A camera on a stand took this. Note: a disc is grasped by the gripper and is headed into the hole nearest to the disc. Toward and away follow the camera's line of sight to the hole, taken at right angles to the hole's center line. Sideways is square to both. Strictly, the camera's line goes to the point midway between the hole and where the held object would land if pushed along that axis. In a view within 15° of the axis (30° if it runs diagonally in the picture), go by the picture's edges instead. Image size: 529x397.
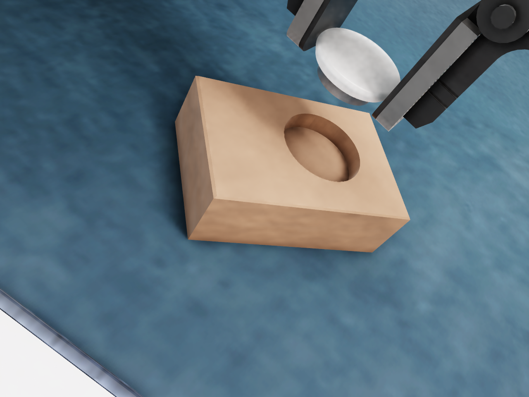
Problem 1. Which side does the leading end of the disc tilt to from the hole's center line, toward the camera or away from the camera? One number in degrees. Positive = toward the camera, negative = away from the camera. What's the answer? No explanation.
-0.5

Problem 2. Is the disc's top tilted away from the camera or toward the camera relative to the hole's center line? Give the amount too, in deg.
toward, 0.5 degrees

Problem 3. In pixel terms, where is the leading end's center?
[344, 82]

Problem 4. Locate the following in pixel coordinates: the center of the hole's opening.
[322, 146]

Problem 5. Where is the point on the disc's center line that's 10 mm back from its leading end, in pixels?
[362, 57]

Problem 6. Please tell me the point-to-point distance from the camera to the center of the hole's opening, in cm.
18.1 cm

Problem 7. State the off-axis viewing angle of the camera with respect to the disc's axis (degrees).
59.0 degrees

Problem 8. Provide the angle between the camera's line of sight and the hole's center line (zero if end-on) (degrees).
52.7 degrees

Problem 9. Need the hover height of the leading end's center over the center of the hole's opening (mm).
25.2 mm

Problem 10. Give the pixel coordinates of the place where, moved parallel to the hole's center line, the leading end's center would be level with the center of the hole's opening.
[305, 135]
